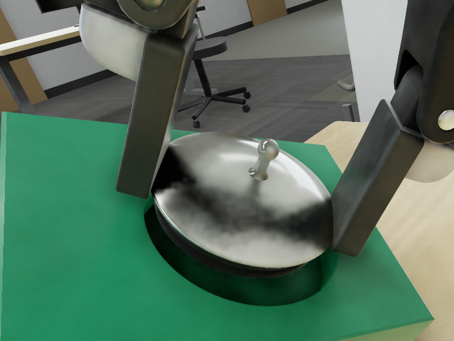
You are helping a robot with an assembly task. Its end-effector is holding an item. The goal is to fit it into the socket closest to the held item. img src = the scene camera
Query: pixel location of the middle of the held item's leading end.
x=242, y=211
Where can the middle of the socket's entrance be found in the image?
x=249, y=221
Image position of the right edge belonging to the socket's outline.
x=338, y=259
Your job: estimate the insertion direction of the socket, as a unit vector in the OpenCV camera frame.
[-0.42, 0.70, 0.58]
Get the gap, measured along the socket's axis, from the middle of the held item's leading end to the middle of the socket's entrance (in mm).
0.6 mm
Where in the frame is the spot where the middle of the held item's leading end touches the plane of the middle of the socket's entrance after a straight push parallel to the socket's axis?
x=241, y=213
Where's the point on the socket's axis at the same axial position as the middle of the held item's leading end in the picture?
x=250, y=220
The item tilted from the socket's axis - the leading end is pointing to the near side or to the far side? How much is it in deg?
0°
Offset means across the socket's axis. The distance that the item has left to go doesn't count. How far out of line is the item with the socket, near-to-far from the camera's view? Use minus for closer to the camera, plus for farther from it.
+2.0 mm
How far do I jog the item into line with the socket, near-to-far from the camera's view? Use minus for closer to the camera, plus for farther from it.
-2.0 mm
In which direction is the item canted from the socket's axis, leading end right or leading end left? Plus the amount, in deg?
Right, 1°
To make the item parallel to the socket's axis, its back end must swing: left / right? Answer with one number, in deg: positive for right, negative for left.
1
